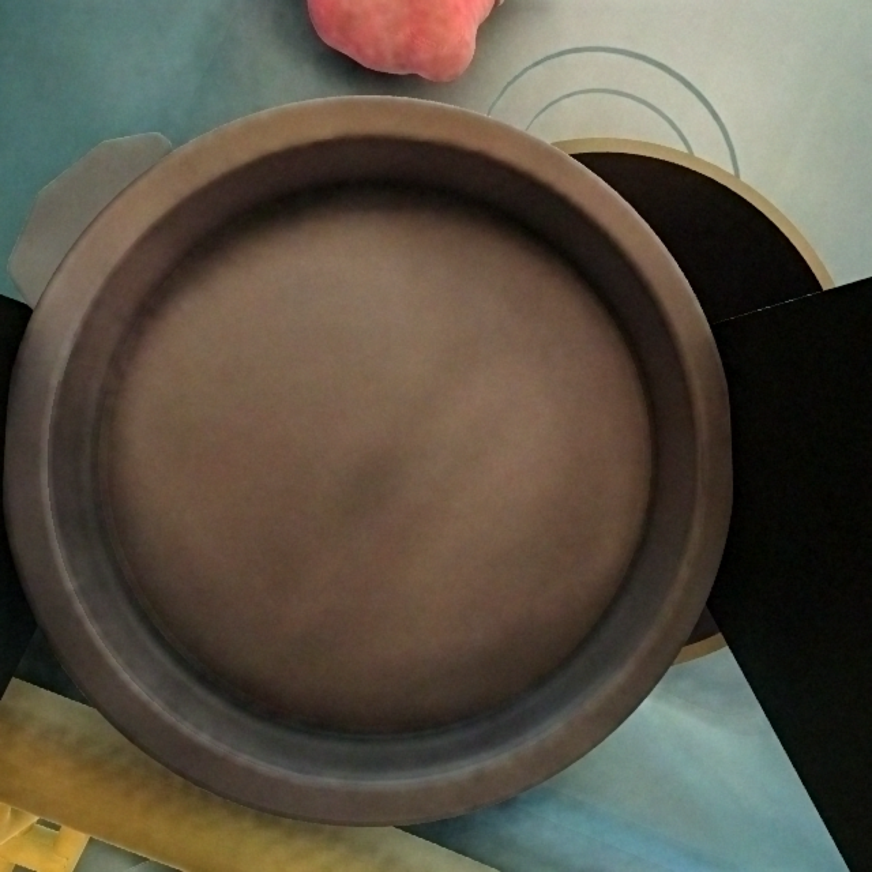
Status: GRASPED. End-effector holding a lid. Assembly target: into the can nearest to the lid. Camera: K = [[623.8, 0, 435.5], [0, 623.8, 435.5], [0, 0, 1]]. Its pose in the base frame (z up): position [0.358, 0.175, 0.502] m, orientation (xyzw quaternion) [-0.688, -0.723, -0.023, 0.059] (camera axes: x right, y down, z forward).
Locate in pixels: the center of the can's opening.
(620, 399)
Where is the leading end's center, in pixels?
(391, 457)
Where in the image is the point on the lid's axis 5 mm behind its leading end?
(394, 458)
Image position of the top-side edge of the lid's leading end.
(392, 179)
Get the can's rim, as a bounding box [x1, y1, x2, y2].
[370, 151, 849, 653]
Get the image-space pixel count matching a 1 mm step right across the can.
8.2
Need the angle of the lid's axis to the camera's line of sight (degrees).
4°
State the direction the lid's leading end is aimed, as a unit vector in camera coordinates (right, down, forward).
[-0.14, 0.01, 0.99]
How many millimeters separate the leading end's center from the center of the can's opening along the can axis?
4.6 mm
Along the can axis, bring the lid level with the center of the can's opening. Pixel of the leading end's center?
(389, 458)
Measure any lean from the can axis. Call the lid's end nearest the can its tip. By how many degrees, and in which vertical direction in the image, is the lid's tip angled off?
2° up
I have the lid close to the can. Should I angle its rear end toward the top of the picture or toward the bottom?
Top
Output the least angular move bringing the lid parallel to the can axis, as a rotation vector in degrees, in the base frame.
[1, -2, 0]
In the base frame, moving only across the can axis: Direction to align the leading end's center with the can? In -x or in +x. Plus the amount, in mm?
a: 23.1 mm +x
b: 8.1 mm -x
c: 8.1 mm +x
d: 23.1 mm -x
b
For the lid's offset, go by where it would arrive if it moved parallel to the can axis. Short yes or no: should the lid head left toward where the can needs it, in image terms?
No
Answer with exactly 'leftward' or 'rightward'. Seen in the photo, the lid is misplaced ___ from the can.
leftward
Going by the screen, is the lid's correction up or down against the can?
The correction is up on the screen.
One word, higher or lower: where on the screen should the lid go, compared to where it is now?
higher
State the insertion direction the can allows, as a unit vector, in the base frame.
[0.00, 0.00, -1.00]
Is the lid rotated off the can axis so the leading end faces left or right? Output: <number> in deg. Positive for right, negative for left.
-1
